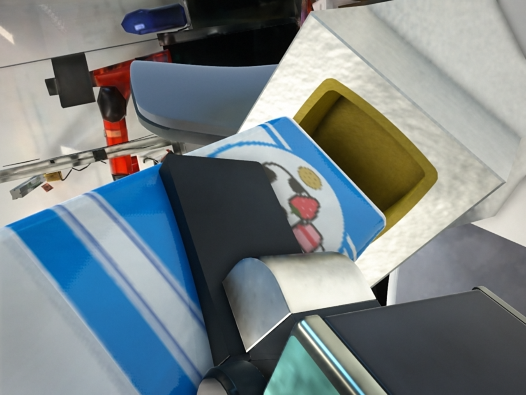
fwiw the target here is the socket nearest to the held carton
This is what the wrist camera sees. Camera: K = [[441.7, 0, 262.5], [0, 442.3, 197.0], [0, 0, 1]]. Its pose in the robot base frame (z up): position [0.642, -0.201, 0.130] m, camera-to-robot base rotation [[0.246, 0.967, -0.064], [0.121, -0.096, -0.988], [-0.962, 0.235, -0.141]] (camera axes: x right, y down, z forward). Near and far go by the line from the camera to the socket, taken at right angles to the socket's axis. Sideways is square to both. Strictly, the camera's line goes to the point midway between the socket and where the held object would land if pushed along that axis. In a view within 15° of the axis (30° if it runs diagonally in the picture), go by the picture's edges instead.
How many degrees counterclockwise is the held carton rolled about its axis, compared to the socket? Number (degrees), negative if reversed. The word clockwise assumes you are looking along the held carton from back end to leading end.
-2
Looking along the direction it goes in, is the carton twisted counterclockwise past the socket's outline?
No.
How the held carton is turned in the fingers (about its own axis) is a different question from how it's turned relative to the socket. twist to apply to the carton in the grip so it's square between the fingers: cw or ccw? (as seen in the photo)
ccw
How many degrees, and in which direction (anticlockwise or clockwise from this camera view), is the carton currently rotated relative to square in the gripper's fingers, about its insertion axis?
2°, clockwise
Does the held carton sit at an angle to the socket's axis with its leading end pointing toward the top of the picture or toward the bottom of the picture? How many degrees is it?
down, 1°
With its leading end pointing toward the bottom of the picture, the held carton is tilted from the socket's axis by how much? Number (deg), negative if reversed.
1
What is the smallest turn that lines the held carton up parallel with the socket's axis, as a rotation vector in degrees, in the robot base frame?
[-1, 1, -1]
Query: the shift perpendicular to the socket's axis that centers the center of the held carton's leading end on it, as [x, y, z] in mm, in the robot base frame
[-0.4, 1.3, -1.0]
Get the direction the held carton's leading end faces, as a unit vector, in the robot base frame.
[-0.25, -0.65, -0.72]
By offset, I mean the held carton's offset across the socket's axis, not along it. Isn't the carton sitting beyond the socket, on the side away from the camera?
Yes
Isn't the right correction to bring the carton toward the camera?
Yes
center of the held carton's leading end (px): (298, 205)
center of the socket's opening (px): (341, 172)
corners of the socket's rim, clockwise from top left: (330, 80), (435, 174), (350, 252), (265, 169)
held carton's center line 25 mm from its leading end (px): (248, 242)
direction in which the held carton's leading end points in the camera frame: [0.55, -0.35, 0.76]
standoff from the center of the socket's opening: 27.4 mm
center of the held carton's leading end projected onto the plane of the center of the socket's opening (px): (337, 174)
